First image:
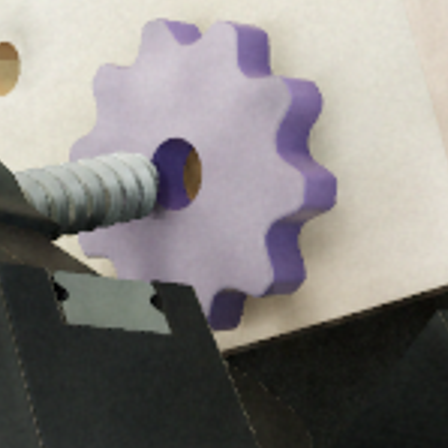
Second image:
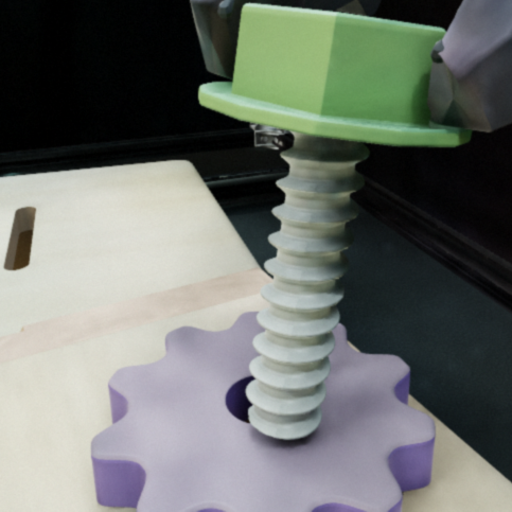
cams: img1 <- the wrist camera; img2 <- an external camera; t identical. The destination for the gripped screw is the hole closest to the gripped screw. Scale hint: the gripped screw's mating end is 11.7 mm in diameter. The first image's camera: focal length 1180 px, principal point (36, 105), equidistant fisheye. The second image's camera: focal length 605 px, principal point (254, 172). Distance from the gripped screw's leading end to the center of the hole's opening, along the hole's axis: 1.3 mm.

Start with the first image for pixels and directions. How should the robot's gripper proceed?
Swing the gripped screw's back end 9 degrees up in the image and 3 degrees away from the camera, pivoting on its leading end. Shift the gripped screw 0.0020 m up in the image and 0.0072 m toward the camera. Then guide it straight in.
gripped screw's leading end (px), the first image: (137, 184)
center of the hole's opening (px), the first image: (174, 174)
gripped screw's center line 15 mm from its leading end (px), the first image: (75, 198)
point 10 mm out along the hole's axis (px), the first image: (131, 172)
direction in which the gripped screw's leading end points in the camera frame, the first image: [0.72, -0.09, 0.69]
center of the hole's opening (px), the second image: (263, 397)
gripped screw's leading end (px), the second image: (283, 420)
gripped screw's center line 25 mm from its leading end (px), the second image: (309, 264)
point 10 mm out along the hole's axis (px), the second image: (262, 343)
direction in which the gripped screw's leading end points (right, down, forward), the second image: [-0.13, 0.96, 0.23]
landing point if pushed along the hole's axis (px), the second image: (283, 427)
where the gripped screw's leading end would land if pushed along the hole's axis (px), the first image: (143, 184)
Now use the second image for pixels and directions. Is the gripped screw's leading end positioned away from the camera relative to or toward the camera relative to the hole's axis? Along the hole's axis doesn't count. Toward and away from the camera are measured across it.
toward
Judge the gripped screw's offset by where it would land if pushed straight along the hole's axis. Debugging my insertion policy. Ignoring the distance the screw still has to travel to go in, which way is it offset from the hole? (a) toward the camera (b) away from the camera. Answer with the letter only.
a
